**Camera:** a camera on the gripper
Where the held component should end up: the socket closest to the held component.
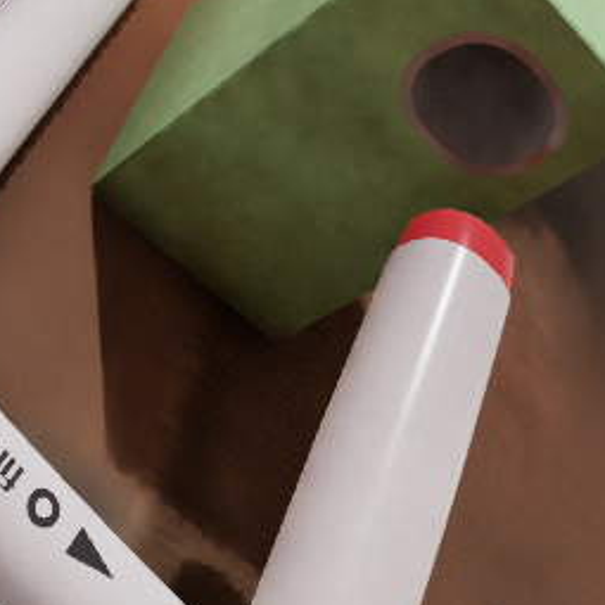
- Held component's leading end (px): (461, 245)
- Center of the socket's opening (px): (483, 107)
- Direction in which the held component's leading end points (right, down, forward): [0.29, -0.77, 0.57]
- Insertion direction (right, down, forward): [0.15, -0.69, 0.71]

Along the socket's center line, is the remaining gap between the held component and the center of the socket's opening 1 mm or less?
No
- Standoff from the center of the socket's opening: 18 mm
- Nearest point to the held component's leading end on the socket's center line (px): (469, 197)
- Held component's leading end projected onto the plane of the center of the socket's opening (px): (476, 153)
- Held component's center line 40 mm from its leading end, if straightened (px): (415, 518)

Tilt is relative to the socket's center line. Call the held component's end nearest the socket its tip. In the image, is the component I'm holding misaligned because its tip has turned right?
Yes

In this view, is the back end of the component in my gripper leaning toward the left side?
Yes

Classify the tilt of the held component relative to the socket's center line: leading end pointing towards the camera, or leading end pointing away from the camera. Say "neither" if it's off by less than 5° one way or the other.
Towards

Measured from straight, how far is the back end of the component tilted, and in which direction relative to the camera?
10°, away from the camera

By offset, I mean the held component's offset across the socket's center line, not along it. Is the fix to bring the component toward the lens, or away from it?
Toward the lens, 8 mm.

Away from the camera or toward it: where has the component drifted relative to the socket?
Away from it
